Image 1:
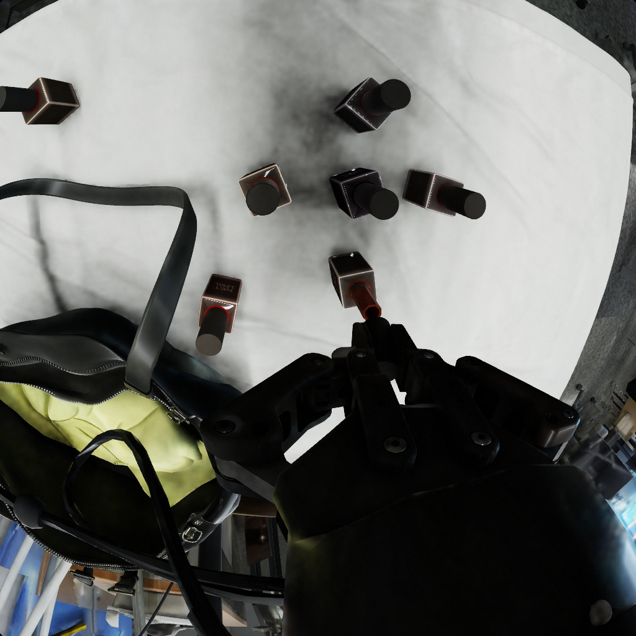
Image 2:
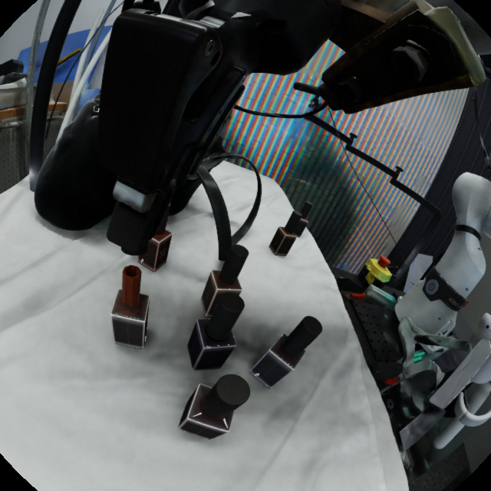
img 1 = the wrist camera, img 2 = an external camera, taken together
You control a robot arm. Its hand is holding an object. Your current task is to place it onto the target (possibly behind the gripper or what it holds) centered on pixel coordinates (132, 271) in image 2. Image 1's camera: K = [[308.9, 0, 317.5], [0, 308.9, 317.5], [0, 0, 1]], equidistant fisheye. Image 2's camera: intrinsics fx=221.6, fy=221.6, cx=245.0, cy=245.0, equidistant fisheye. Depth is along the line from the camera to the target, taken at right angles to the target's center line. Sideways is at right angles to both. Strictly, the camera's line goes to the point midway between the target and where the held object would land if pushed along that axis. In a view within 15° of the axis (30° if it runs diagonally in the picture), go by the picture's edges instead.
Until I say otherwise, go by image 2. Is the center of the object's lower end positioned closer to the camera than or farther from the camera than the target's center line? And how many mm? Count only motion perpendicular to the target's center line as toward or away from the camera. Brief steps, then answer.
Image 2: leading end at [134, 249], target at [132, 271]
Image 1: leading end at [375, 327], target at [372, 313]
Let g be the gap along the axis, d the offset away from image 2's camera, and s the offset to the right in image 2
s ≈ 0.5 mm
In image 2 it looks 13.4 mm out along the axis: 0.73 g + 0.69 d = 13.4
In image 1 it looks -2.4 mm across the axis (right is positive): -0.98 d + 0.18 s = -2.4
Solving: g = 16.0 mm, d = 2.5 mm
Final answer: Farther, 2.5 mm

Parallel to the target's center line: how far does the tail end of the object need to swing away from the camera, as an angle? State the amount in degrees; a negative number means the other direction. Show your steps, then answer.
Leading end at [134, 249]
10 mm back along its center line: [135, 234]
If it were straight, that would be at [136, 235]
The difference has a component of 2.0 px farther from the camera
At about 0.97 px/mm, that's 2.0 / 0.97 = 2.1 mm
Its tail end leans asin(2.1 / 10) = 12° that way, so its leading end points closer to the camera
Final answer: -12

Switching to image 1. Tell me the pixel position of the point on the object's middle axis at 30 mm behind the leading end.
[381, 366]

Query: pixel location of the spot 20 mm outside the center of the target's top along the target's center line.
[382, 330]

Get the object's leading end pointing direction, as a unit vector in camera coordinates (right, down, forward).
[0.04, -0.62, 0.78]

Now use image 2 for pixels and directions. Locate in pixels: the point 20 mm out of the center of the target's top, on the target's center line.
[134, 246]

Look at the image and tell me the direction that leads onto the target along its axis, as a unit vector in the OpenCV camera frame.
[-0.36, 0.79, 0.49]

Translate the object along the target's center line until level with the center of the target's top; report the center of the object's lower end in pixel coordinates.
[133, 269]

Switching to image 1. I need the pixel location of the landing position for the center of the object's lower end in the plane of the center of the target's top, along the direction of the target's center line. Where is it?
[368, 314]
